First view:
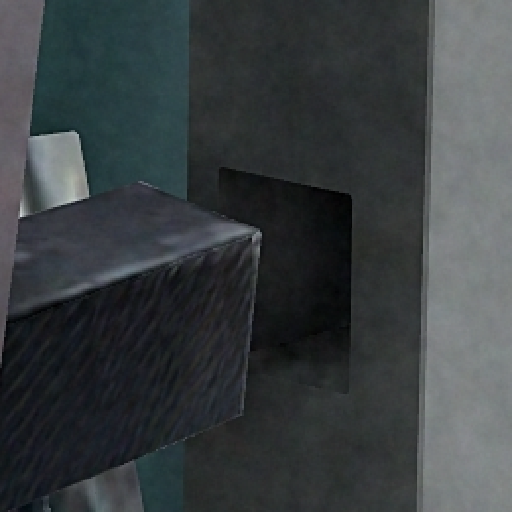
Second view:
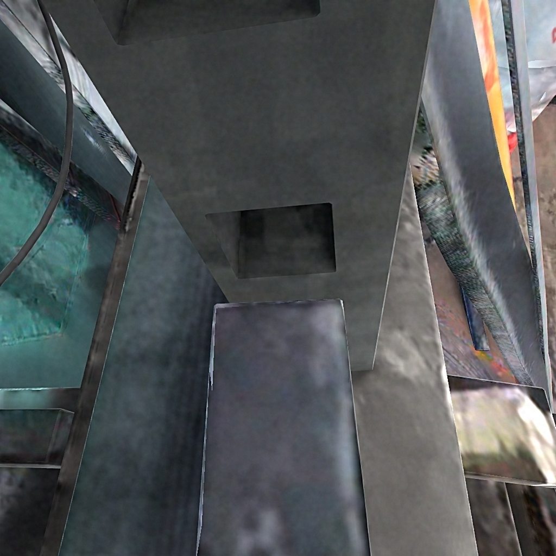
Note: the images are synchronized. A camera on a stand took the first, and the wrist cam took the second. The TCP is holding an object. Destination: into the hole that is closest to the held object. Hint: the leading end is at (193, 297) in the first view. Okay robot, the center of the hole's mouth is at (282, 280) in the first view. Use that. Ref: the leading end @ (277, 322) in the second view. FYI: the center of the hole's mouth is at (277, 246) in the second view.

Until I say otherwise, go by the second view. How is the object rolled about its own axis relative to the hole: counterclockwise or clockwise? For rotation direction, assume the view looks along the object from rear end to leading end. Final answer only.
clockwise
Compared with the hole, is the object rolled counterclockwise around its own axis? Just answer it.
no
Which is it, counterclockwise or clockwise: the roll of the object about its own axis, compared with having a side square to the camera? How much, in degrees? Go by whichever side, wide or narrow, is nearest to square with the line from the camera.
clockwise, 1°
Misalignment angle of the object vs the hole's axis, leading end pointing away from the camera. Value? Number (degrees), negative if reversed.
-4
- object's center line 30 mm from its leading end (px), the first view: (34, 353)
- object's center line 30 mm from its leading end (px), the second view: (280, 495)
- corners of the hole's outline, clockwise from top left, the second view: (203, 214), (332, 202), (336, 272), (237, 279)
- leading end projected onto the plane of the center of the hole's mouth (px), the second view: (277, 244)
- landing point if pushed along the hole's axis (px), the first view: (283, 275)
